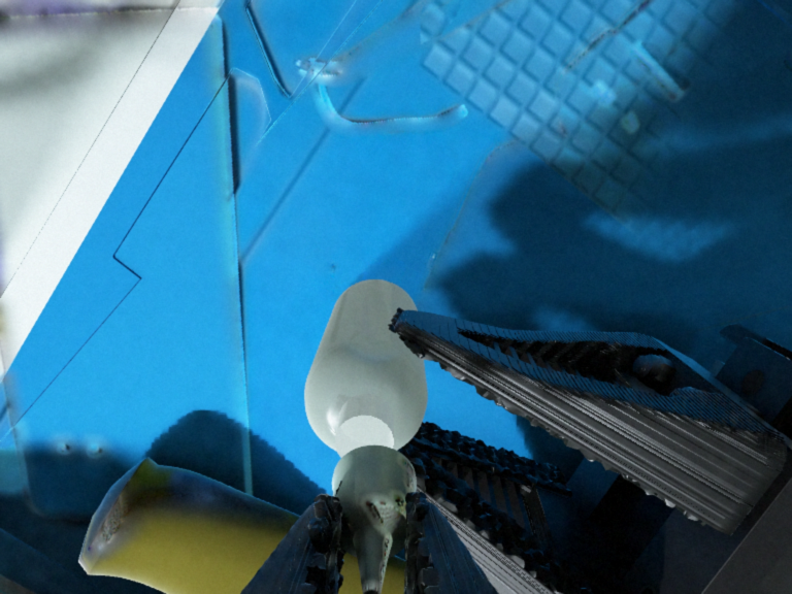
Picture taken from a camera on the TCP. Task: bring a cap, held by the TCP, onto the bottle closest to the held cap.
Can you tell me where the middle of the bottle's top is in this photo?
(364, 442)
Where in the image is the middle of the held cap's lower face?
(374, 479)
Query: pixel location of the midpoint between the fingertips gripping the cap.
(373, 528)
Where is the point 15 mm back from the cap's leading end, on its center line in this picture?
(372, 545)
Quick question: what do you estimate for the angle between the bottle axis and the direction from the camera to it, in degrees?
29.5
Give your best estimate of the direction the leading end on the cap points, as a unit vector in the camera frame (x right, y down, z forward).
[-0.01, -0.39, 0.92]
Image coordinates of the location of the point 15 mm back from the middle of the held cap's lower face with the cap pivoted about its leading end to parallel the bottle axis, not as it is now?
(371, 534)
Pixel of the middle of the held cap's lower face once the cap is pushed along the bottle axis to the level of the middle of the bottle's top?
(375, 464)
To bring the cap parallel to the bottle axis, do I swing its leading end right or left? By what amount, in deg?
1.3 degrees right
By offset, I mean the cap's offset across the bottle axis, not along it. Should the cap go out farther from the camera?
No
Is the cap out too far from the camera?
Yes
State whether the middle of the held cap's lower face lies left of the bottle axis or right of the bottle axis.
right
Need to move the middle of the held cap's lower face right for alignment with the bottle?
no
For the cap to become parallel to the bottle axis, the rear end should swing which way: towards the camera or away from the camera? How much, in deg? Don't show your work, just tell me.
7.7 degrees towards
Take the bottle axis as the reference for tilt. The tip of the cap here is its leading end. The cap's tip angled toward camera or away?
toward
